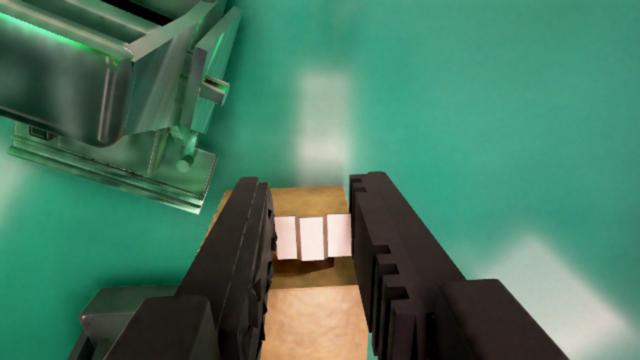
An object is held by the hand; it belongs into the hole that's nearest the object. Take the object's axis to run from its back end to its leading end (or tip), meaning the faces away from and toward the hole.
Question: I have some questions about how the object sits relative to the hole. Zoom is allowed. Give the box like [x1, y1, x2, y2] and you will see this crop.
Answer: [180, 90, 450, 360]
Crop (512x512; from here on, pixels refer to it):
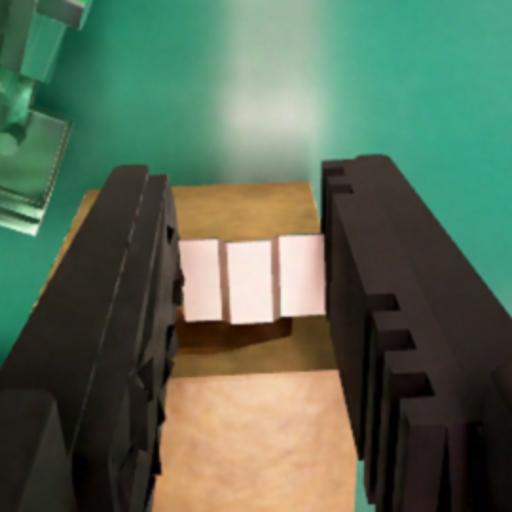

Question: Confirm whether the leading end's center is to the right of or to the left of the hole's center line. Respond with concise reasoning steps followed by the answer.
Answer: Leading end at (258, 314), hole at (201, 329)
Gap along the axis ≈ 4.3 mm
Pushed straight in, it lands at (259, 345)
Its miss has a component of 57.0 px to the right
Scale that way ≈ 8.53 px/mm
Offset = 57.0 / 8.53 = 6.7 mm
Answer: right

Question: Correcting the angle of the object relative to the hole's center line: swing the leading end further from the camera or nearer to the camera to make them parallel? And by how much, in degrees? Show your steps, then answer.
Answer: If it were straight, the object would be seen about 53° from end-on
It's seen about 55° from end-on
Its back end leans 55 - 53 = 2° further from the camera, so its leading end points nearer to the camera
Answer: further, 2°

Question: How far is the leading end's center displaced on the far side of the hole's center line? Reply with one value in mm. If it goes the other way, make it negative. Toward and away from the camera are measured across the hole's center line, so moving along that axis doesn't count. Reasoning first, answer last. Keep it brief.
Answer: Leading end at (258, 314), hole at (201, 329)
Gap along the axis ≈ 4.3 mm
Pushed straight in, it lands at (259, 345)
Its miss has a component of 19.4 px nearer to the camera
Scale that way ≈ 5.48 px/mm
Offset = 19.4 / 5.48 = 3.5 mm
Answer: -3.5
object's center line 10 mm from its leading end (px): (255, 236)
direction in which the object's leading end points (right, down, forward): [0.03, 0.92, 0.38]
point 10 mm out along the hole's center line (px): (195, 258)
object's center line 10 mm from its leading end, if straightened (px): (255, 237)
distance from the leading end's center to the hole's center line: 7.6 mm
